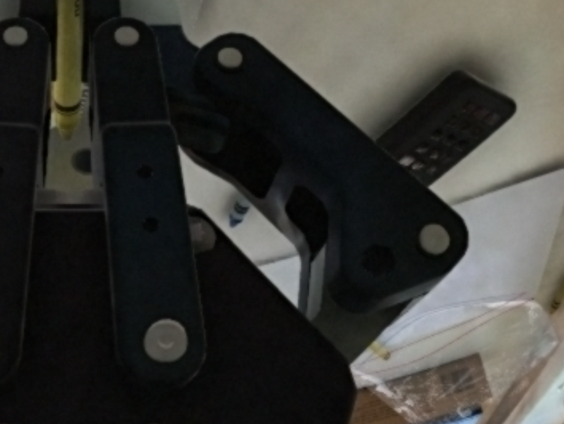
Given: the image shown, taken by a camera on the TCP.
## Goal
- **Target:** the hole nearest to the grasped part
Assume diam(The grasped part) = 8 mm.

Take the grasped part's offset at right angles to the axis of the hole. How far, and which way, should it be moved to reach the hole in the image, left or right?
7.0 mm right
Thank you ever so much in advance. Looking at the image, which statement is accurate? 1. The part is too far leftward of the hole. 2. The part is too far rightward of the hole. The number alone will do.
1
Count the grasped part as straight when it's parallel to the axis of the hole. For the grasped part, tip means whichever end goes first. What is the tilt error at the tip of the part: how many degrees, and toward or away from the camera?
7° away from the camera
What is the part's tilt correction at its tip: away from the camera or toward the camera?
The tip needs 7° toward the camera.
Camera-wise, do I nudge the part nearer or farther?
nearer
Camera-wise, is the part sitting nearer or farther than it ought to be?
farther
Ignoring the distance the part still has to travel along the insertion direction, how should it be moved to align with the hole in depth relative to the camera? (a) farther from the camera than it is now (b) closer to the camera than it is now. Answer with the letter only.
b
